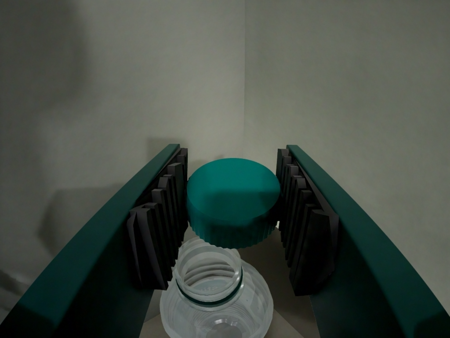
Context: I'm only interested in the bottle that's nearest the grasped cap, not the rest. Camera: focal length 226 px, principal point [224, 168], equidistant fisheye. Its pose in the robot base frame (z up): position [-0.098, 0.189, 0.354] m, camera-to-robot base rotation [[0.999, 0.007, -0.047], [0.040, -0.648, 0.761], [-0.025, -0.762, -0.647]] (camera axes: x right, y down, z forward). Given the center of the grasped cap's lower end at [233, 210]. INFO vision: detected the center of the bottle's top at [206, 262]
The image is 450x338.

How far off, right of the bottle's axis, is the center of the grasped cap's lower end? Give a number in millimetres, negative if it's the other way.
12
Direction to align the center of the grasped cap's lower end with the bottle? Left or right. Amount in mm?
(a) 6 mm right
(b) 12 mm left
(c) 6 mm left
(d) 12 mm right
b
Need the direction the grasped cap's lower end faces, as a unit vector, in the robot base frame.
[-0.01, -0.05, -1.00]
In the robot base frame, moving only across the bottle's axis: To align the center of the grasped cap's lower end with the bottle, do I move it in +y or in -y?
-y
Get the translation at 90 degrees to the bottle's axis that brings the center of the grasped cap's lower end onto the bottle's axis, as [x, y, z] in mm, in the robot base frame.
[-10.4, -9.7, 0.0]
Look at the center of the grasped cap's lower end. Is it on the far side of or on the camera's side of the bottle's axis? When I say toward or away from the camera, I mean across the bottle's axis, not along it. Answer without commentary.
Far side
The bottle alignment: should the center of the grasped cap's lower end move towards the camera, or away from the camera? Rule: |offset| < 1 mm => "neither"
Towards
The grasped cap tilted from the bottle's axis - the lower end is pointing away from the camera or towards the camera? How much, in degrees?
2.8° towards
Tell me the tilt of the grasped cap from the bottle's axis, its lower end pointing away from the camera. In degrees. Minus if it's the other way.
-2.8
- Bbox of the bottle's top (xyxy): [172, 234, 241, 295]
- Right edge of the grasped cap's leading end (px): [277, 206]
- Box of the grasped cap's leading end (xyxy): [187, 180, 278, 249]
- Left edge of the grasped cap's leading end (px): [187, 213]
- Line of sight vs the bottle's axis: 26.6°
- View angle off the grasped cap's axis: 42.0°
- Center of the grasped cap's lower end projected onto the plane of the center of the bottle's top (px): [233, 242]
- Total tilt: 2.9°
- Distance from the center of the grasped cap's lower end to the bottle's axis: 14 mm
